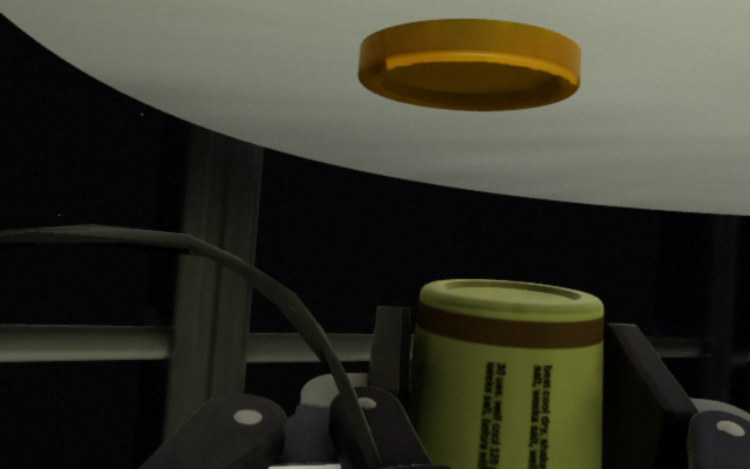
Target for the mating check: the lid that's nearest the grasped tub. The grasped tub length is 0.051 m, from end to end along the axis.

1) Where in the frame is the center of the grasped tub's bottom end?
[510, 290]
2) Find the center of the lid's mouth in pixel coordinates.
[467, 86]
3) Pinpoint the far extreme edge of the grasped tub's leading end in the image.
[508, 279]
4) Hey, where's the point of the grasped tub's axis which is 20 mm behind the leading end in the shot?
[504, 384]
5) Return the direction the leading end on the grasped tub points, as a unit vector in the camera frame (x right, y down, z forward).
[0.05, -1.00, -0.07]
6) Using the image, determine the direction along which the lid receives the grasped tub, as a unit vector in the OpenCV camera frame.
[0.07, -1.00, 0.06]
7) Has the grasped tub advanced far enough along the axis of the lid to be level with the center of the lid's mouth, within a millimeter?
No
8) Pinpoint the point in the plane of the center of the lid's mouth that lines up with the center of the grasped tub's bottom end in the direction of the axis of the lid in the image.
[523, 73]
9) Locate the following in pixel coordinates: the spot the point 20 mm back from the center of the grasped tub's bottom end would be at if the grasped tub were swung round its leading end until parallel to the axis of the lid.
[504, 386]
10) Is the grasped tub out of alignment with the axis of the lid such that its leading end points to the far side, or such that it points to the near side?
Near side
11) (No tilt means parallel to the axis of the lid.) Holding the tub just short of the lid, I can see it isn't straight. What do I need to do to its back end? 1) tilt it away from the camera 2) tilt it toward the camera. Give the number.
2
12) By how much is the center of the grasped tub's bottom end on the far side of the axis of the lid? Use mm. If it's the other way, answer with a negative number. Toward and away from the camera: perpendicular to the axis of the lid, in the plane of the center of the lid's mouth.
-12.7
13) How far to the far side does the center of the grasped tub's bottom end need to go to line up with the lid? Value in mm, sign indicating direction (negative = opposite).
12.7
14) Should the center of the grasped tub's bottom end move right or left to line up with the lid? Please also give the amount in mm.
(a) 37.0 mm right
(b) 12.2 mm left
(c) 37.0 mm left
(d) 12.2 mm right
b
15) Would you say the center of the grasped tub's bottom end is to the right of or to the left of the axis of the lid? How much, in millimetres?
Right, 12.2 mm
